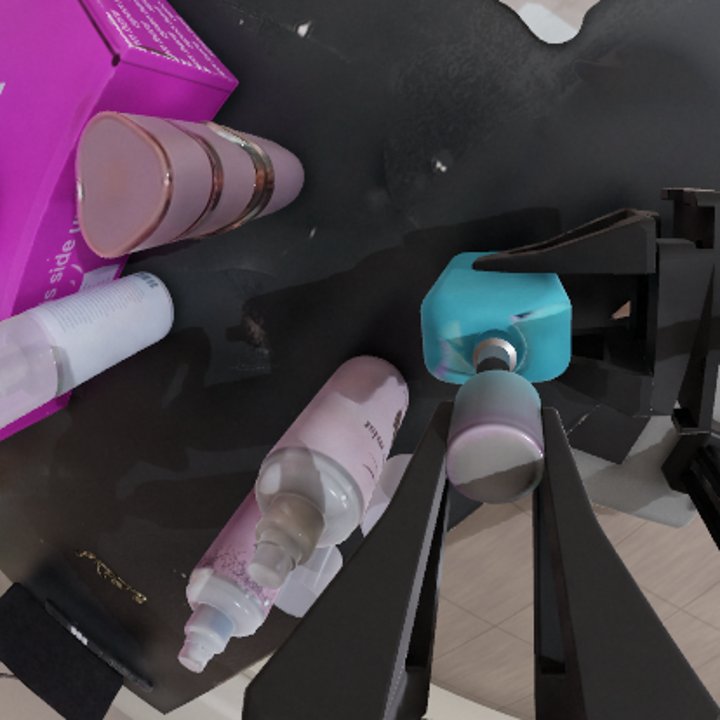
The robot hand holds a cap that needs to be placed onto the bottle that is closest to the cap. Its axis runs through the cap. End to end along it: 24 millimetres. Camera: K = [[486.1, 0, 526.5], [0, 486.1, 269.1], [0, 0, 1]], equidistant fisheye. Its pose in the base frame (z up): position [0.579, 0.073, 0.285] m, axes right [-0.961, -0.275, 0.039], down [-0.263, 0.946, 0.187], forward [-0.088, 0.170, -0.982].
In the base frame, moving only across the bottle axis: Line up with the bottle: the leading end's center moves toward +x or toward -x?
+x

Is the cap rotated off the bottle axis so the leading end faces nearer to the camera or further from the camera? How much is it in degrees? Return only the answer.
Nearer, 4°

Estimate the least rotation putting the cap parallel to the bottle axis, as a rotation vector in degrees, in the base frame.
[4, 0, 0]

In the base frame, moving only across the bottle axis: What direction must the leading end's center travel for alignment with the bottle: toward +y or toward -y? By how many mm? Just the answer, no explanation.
+y, 1.2 mm

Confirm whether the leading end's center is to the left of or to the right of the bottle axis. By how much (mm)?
Right, 1.6 mm

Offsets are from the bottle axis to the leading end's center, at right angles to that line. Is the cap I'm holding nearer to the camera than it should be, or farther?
It's nearer than it should be.

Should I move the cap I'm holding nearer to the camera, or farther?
I should move it farther.
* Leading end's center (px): [497, 408]
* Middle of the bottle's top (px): [493, 372]
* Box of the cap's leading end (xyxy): [454, 370, 540, 443]
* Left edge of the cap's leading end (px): [454, 405]
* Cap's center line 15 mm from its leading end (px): [495, 442]
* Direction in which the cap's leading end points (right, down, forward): [-0.02, -0.25, 0.97]
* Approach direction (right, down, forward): [-0.04, -0.19, 0.98]
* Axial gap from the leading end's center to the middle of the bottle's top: 24.2 mm
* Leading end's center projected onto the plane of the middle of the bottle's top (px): [499, 370]
